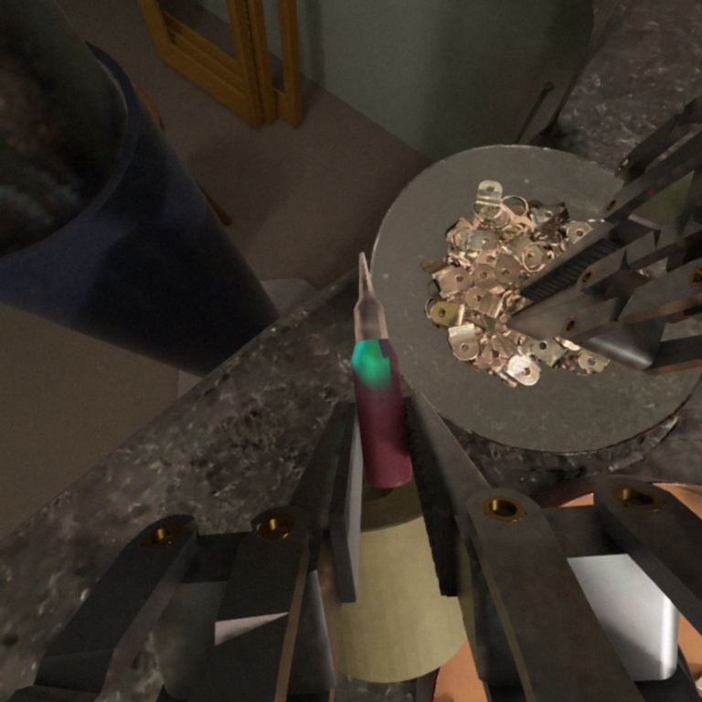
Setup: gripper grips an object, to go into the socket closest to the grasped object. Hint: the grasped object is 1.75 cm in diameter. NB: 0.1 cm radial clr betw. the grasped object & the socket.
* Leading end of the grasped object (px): (388, 479)
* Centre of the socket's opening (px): (370, 491)
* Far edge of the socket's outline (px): (369, 483)
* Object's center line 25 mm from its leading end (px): (380, 410)
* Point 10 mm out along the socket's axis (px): (366, 468)
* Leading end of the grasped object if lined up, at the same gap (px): (366, 464)
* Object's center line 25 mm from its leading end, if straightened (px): (376, 411)
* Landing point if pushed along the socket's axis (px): (394, 512)
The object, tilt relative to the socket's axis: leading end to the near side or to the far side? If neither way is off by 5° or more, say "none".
none
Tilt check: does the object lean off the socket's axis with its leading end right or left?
Left
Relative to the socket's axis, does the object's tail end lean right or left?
Right
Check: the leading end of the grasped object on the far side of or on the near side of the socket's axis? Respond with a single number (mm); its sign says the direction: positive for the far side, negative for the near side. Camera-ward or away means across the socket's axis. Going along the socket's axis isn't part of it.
-23.2
